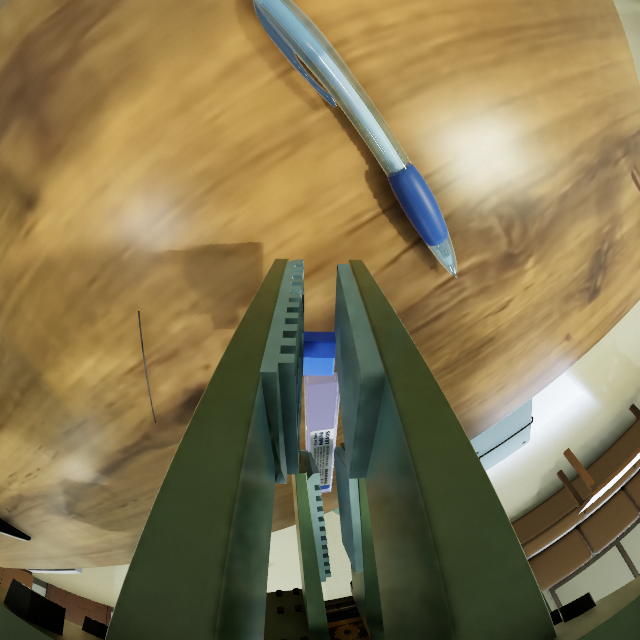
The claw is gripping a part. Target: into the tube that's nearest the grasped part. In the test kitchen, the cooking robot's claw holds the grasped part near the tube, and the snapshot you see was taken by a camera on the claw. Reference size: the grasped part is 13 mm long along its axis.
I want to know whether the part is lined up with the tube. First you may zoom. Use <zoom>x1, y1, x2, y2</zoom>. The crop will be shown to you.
<zoom>270, 320, 380, 430</zoom>
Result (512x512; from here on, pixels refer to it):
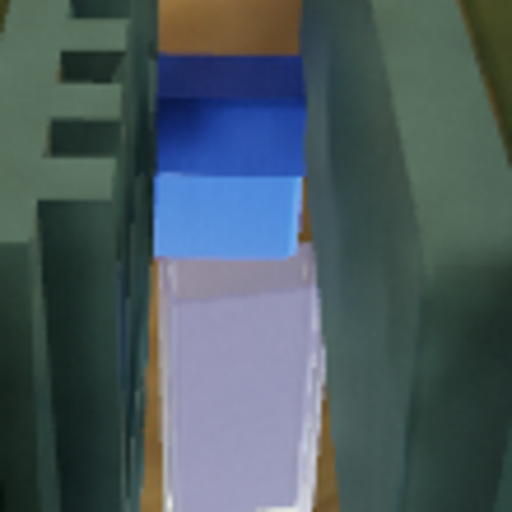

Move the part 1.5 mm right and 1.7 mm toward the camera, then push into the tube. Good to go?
No. That move goes the wrong way. Swing the part's tail end 3 deg away from the camera, pivoting on its leading end. Turn it 10 deg counterclockwise, as seen from its tail end. Move the part 1.5 mm right and 1.7 mm away from the camera. Then slide it straight in.
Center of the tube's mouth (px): [244, 273]
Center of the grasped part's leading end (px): [220, 241]
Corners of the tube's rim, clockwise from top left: [166, 262], [310, 245], [323, 283], [175, 301]
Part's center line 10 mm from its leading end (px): [222, 113]
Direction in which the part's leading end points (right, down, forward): [-0.02, 0.83, 0.56]
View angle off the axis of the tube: 48 deg
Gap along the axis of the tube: 4.2 mm
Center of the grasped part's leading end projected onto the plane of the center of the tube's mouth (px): [219, 291]
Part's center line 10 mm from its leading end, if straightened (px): [221, 108]
